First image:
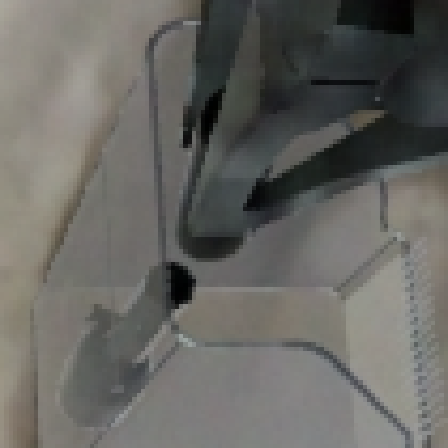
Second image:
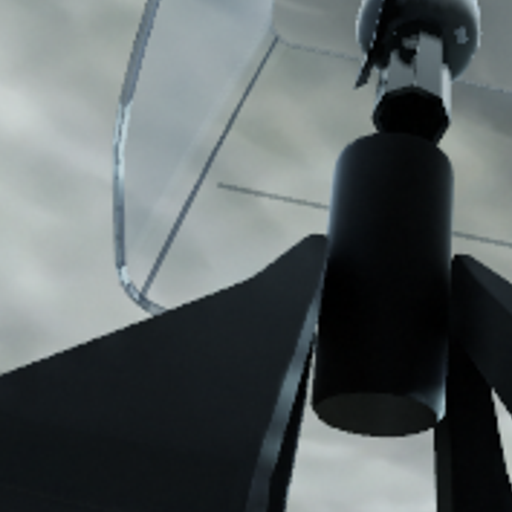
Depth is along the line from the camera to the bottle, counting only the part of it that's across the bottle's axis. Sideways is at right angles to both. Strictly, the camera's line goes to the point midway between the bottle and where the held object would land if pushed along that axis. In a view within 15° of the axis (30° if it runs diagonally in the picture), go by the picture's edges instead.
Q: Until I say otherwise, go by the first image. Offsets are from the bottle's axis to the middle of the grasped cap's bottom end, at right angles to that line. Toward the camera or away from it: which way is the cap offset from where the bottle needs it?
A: Away
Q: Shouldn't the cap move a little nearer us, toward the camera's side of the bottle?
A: Yes
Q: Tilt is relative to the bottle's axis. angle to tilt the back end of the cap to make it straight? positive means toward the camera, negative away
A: -14°
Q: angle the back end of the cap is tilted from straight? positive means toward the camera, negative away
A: +14°
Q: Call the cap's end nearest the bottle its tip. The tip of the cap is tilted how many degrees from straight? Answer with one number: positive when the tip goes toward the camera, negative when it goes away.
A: -14°
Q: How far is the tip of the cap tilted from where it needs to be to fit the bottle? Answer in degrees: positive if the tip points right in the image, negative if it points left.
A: +12°
